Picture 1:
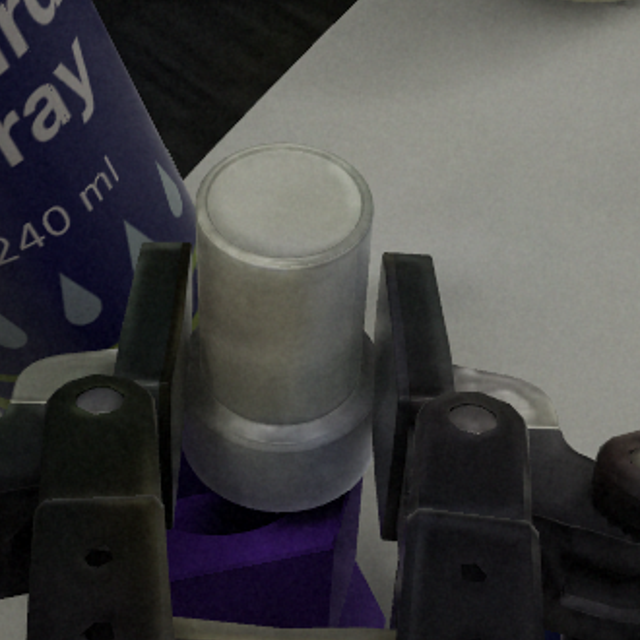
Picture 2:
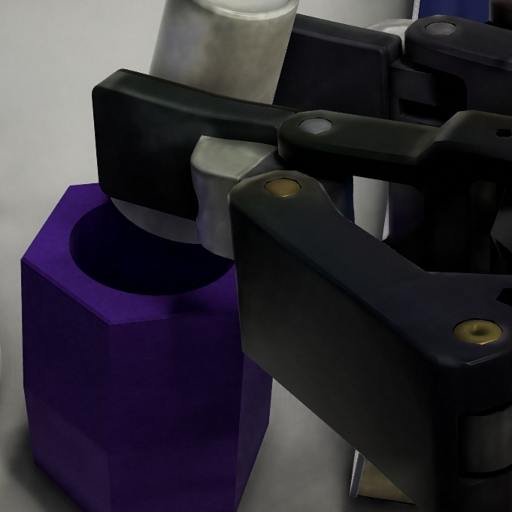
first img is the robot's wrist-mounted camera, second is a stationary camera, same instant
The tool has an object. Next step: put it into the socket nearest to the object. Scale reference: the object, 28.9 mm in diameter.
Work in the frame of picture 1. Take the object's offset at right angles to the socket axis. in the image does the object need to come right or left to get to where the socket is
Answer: left
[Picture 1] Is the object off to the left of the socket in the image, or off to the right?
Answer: It's off to the right.
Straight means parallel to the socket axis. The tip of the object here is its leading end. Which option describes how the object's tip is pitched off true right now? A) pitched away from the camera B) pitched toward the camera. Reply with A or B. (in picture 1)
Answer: A
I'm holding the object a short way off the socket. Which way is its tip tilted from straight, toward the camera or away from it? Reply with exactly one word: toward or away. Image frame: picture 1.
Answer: away
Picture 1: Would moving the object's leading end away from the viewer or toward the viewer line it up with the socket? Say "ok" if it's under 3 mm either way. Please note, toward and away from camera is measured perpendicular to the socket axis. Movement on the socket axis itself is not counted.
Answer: ok
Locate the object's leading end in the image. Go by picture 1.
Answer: (278, 430)
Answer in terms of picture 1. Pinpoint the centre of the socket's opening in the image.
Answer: (215, 459)
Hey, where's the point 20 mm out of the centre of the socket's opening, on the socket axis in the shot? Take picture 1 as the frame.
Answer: (214, 358)
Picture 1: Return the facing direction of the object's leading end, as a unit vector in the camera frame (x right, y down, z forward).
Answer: [0.01, 0.63, 0.77]
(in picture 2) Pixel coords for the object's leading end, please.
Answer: (184, 190)
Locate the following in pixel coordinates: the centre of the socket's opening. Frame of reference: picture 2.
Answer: (154, 243)
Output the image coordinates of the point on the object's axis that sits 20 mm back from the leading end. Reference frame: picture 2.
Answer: (206, 104)
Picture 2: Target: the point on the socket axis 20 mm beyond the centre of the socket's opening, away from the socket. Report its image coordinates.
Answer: (157, 149)
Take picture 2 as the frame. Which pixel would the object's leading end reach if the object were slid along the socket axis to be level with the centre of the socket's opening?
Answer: (183, 218)
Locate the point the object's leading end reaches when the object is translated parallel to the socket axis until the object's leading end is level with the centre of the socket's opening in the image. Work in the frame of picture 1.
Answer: (277, 461)
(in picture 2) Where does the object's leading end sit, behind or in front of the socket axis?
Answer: Behind
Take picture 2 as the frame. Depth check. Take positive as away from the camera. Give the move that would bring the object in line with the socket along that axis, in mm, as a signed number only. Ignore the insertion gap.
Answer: -7.8
